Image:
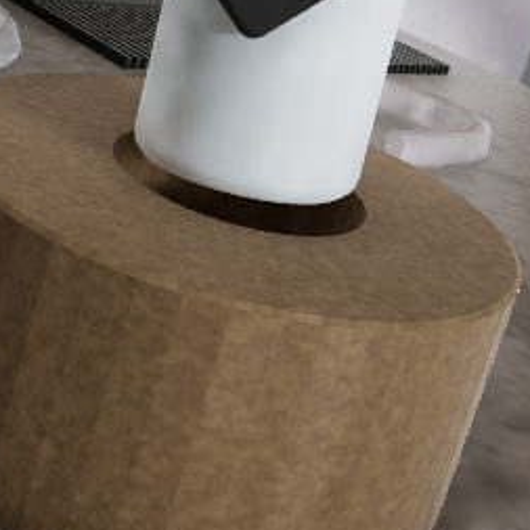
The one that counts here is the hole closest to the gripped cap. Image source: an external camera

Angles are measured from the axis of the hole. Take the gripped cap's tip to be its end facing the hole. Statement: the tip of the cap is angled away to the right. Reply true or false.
true

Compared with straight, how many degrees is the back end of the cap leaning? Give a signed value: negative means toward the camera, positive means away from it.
+3°

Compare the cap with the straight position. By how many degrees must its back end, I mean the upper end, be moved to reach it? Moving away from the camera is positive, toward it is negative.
-3°
